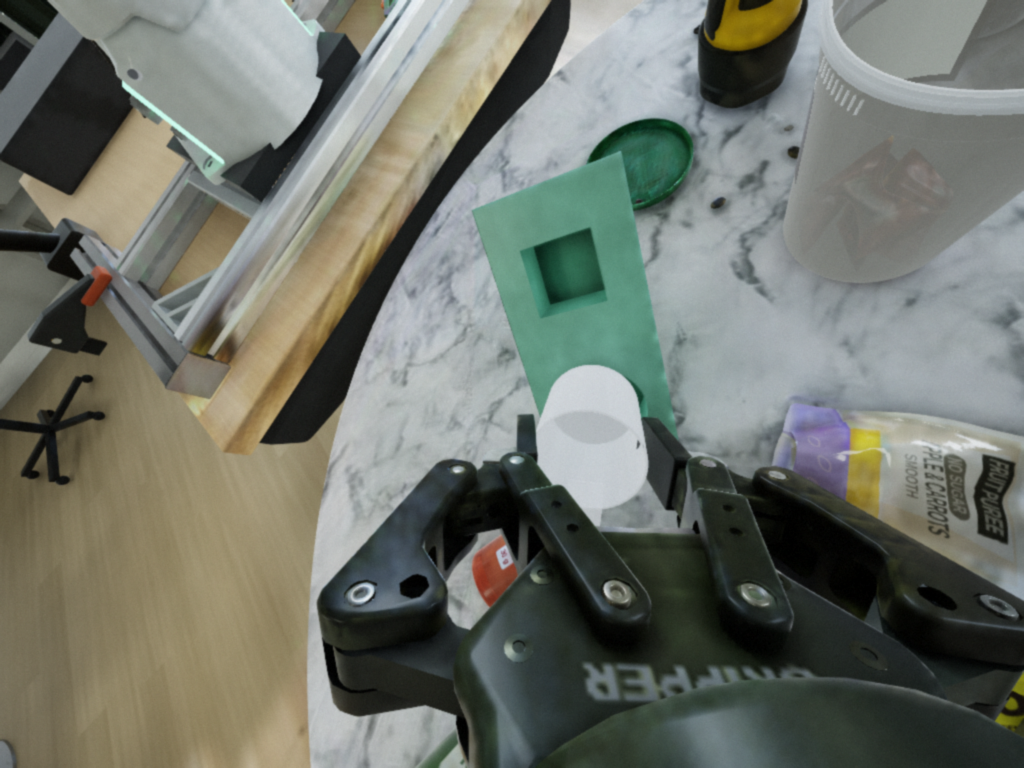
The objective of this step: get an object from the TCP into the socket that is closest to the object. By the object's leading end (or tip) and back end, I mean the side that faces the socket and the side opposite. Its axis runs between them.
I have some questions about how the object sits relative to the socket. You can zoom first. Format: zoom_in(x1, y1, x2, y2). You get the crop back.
zoom_in(480, 300, 690, 510)
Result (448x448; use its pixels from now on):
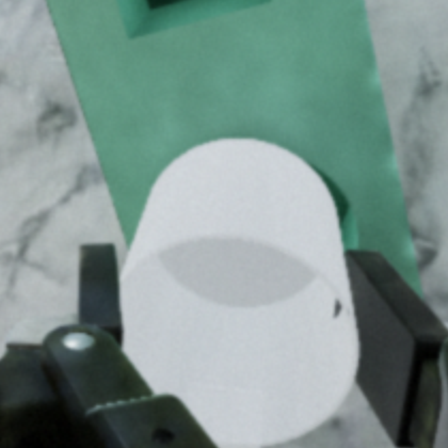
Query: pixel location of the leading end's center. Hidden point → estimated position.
[239, 225]
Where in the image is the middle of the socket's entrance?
[256, 239]
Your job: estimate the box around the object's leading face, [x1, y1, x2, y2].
[145, 136, 337, 307]
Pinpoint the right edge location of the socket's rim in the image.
[359, 253]
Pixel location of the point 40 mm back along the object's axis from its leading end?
[230, 318]
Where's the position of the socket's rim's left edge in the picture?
[159, 225]
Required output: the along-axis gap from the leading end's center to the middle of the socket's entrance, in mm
2.1 mm
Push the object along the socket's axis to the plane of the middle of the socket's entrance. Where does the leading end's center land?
[239, 221]
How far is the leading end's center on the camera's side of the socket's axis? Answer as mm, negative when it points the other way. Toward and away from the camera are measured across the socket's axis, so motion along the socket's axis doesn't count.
4.1
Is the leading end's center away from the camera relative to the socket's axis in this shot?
no
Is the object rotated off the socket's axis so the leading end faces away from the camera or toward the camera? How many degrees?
away, 1°
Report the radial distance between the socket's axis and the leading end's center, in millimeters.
6.0 mm
